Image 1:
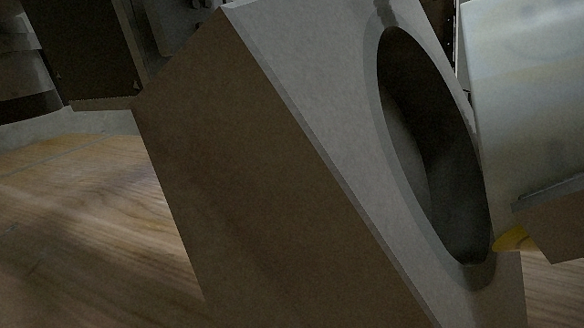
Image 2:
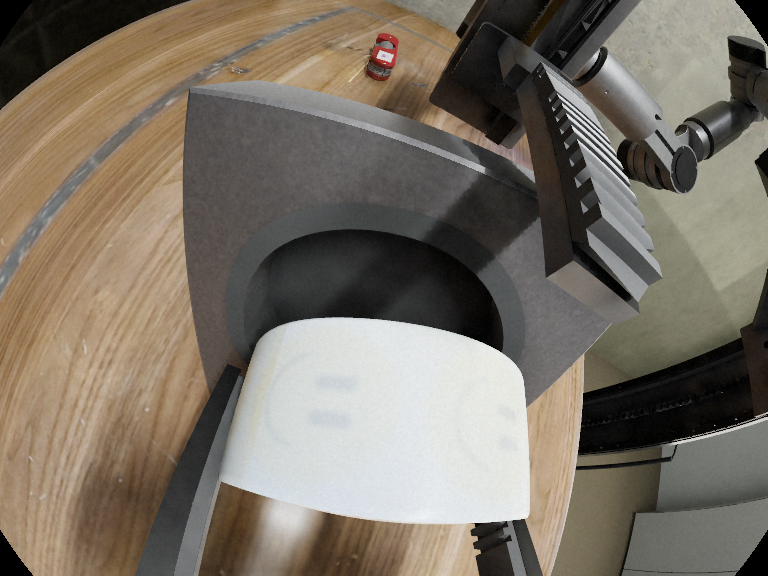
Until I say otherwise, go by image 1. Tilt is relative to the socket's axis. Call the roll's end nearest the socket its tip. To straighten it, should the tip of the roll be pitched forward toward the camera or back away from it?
The tip should be pitched back away from the camera.
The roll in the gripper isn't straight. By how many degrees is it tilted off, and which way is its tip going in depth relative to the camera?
9°, tip toward the camera
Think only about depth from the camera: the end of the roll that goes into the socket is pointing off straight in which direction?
Toward the camera
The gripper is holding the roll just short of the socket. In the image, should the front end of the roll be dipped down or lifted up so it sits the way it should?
down
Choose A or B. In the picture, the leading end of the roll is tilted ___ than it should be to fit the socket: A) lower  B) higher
B
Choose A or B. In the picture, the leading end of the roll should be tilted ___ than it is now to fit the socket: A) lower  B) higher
A
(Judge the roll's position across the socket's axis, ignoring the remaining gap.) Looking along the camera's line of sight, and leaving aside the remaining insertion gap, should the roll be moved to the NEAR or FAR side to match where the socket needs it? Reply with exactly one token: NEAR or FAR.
NEAR
